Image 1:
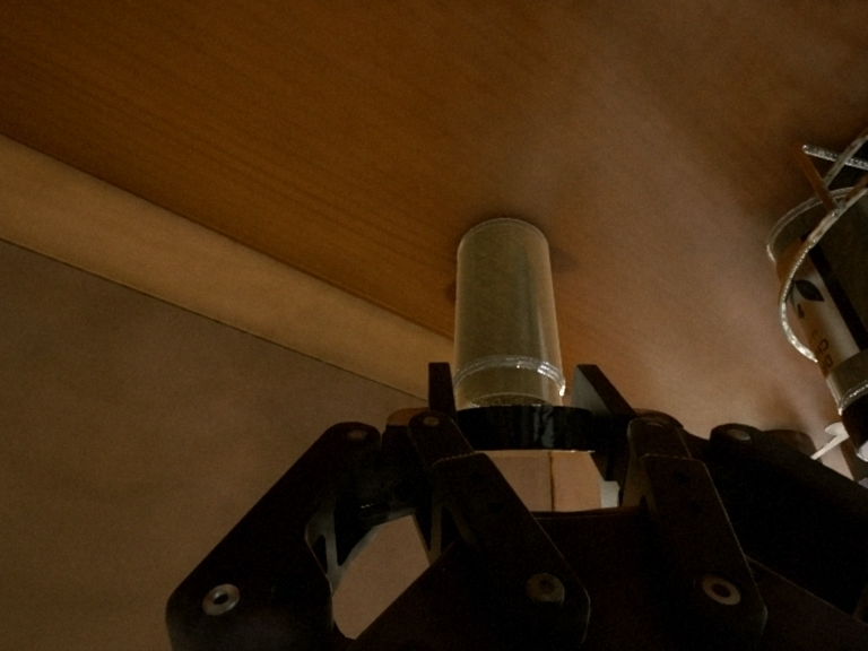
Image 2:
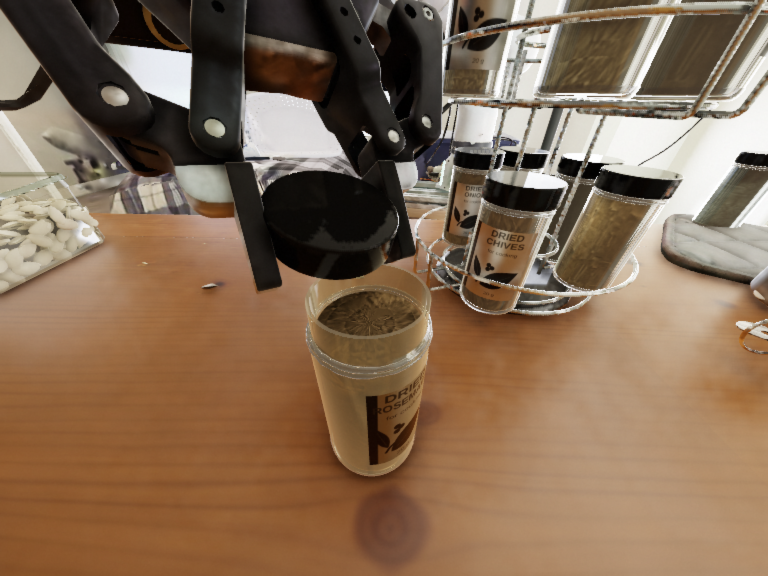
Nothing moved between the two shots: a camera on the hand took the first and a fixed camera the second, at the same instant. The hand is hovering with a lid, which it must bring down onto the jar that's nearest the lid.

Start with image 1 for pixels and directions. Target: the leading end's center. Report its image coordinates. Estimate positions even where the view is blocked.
(518, 414)
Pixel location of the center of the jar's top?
(508, 418)
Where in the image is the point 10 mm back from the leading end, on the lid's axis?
(520, 446)
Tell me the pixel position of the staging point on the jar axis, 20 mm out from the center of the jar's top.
(510, 470)
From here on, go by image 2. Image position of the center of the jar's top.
(368, 293)
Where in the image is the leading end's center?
(331, 233)
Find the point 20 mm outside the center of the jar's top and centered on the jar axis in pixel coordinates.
(366, 235)
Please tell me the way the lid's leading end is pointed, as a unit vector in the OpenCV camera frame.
[-0.23, 0.62, 0.75]
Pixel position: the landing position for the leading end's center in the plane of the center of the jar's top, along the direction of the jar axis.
(334, 260)
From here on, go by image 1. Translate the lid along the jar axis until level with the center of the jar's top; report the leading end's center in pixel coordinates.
(517, 384)
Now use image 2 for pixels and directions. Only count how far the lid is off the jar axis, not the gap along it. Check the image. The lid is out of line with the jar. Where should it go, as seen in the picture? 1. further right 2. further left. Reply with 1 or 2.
1
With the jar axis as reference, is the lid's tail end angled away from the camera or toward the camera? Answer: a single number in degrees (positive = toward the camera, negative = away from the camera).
16.5
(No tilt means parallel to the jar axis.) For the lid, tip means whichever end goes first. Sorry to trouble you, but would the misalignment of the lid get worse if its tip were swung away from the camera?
Yes
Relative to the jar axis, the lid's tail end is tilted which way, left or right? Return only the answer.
right
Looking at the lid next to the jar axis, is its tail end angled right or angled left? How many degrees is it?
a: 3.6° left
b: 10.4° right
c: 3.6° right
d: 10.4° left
b
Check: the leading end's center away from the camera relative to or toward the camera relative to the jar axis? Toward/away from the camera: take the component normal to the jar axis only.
away
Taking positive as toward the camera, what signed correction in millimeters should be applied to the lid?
+24 mm
